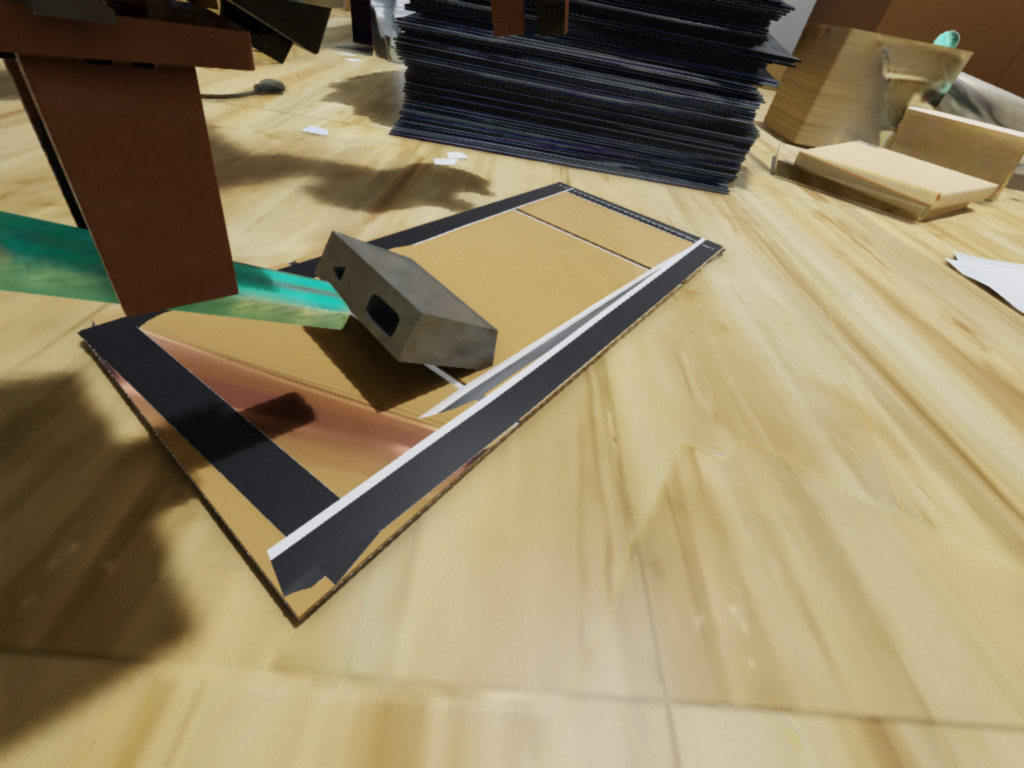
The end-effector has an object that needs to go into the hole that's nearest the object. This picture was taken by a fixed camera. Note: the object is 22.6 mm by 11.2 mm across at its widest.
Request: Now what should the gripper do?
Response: Roll the object 7° counterclockwise, as seen from its back end. Then guide it straight in.
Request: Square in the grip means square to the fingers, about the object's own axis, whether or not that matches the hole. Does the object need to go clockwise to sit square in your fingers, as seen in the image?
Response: No
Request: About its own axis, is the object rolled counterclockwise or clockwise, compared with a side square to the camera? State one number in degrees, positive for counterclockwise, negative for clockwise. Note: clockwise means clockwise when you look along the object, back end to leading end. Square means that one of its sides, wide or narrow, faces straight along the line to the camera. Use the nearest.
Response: -32
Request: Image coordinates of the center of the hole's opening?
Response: (381, 315)
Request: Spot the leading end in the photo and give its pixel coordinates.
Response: (336, 305)
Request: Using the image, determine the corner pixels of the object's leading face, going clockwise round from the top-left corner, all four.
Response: (330, 279), (354, 311), (343, 332), (319, 300)
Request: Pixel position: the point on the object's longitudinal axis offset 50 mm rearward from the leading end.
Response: (197, 282)
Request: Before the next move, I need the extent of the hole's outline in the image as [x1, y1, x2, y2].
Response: [365, 294, 399, 337]
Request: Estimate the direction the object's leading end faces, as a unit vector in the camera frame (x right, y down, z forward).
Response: [0.54, 0.00, 0.84]
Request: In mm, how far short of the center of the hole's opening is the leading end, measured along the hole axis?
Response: 23 mm
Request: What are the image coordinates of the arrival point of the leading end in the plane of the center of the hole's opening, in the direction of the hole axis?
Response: (382, 315)
